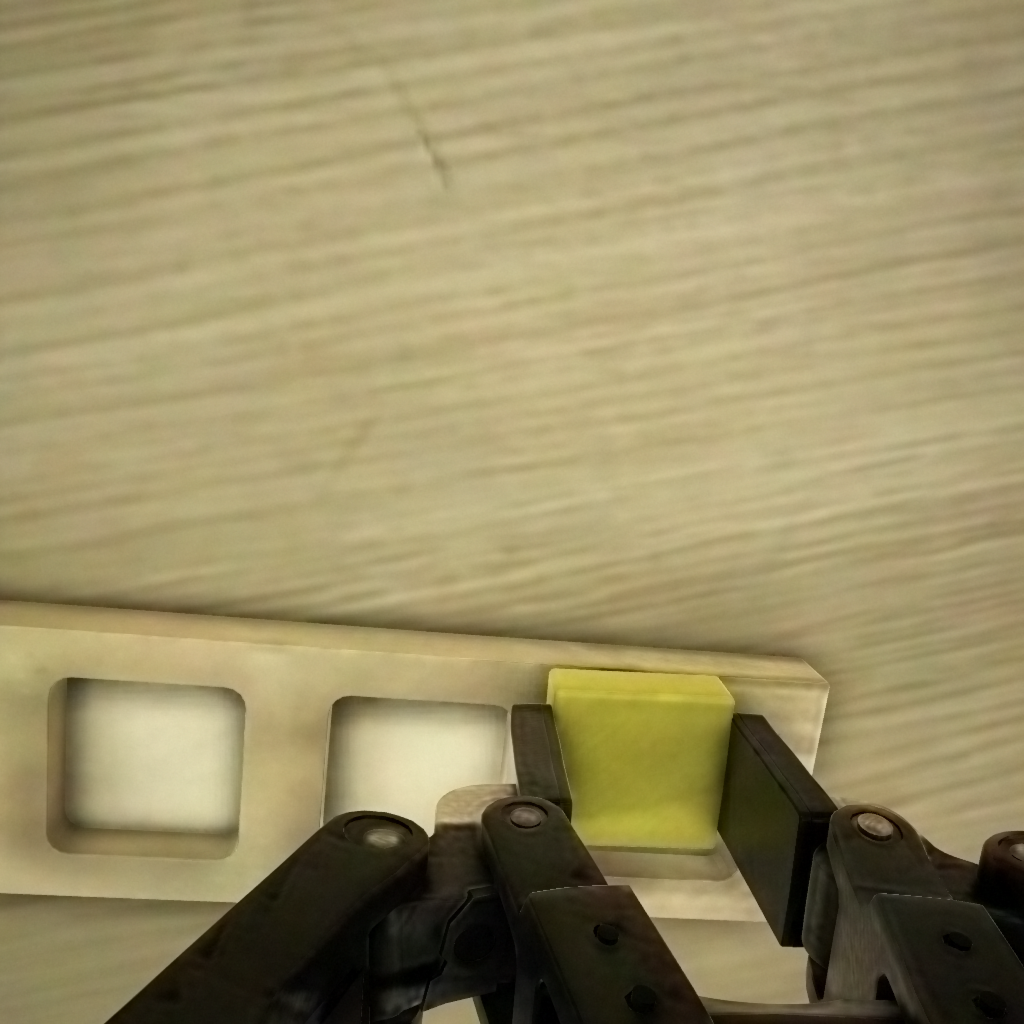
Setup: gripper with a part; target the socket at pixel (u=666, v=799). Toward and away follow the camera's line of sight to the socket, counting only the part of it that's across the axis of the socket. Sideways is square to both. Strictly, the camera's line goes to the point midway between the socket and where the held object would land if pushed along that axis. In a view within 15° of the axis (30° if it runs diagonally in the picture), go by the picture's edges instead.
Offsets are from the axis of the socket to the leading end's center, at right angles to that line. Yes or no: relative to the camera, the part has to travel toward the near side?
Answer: No

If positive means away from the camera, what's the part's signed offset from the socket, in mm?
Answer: -20 mm

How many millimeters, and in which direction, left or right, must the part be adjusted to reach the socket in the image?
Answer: 2 mm, right

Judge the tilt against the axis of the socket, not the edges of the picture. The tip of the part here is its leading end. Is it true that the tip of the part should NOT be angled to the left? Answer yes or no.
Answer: no

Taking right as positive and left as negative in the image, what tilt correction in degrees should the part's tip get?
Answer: -2°

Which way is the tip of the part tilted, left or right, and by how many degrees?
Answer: Right, 2 degrees

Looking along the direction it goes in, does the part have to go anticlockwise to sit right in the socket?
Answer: No

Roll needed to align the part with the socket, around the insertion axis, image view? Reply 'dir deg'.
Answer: cw 2

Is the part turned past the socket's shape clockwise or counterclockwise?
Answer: counterclockwise
